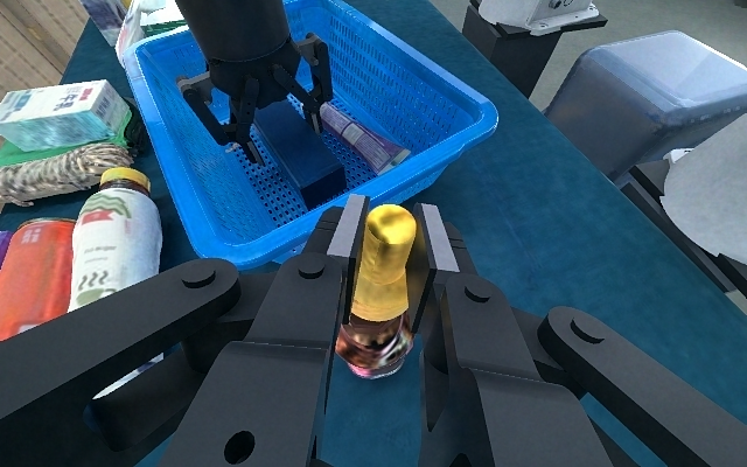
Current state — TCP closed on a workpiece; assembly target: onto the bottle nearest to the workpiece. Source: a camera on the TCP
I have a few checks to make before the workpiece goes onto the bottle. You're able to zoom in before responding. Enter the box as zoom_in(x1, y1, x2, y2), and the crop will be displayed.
zoom_in(290, 200, 450, 360)
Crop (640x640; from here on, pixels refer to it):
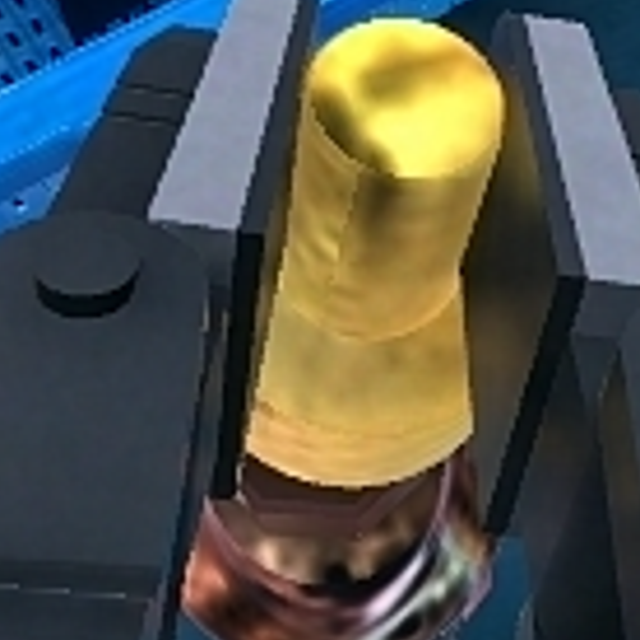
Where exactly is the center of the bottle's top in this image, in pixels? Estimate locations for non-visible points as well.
(315,392)
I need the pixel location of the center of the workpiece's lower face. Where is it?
(344,330)
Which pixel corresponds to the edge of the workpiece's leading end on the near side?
(359,490)
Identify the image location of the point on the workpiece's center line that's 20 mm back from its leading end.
(366,246)
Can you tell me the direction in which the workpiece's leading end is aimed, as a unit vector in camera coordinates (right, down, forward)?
[-0.10, 0.55, 0.83]
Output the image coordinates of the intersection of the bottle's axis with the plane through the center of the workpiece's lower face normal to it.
(312,370)
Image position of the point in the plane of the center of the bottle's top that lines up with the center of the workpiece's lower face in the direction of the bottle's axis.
(345,354)
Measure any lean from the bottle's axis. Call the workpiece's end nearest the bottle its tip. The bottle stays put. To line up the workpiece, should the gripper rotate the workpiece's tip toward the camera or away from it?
Rotate the tip 4° away from the camera.
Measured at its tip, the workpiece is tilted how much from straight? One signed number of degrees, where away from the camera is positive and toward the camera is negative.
-4°
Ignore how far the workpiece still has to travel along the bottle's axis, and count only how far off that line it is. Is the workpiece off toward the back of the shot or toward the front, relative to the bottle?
Toward the back
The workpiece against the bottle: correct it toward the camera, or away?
toward the camera
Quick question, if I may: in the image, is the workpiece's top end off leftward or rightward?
It is off 7° rightward.
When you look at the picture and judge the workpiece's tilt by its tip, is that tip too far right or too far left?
The tip is too far left.
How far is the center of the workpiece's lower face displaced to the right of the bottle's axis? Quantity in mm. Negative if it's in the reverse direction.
3.9
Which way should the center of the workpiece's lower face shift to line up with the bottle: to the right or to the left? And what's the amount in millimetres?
3.9 mm left
